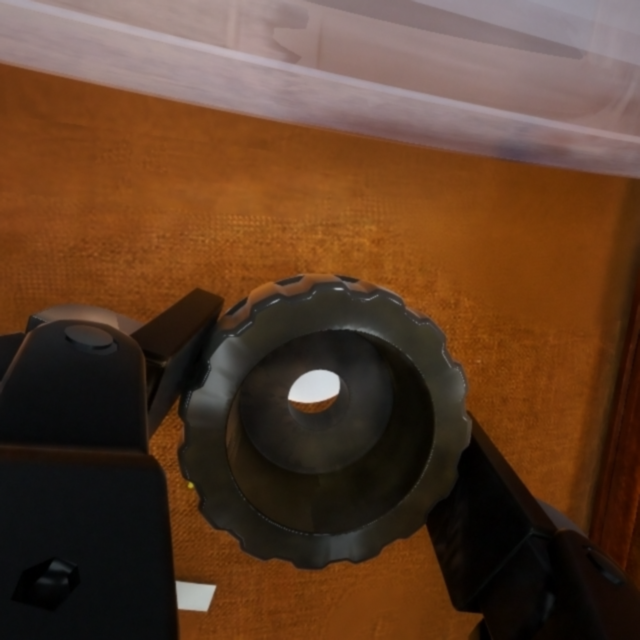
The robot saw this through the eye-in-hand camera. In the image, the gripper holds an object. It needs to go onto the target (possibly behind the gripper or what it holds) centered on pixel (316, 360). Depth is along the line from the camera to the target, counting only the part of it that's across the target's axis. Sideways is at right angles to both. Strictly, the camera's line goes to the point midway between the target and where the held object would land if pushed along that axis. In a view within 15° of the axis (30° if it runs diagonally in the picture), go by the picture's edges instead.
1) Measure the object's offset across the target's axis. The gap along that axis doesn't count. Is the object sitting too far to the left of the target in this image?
Yes

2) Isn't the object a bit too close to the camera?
No
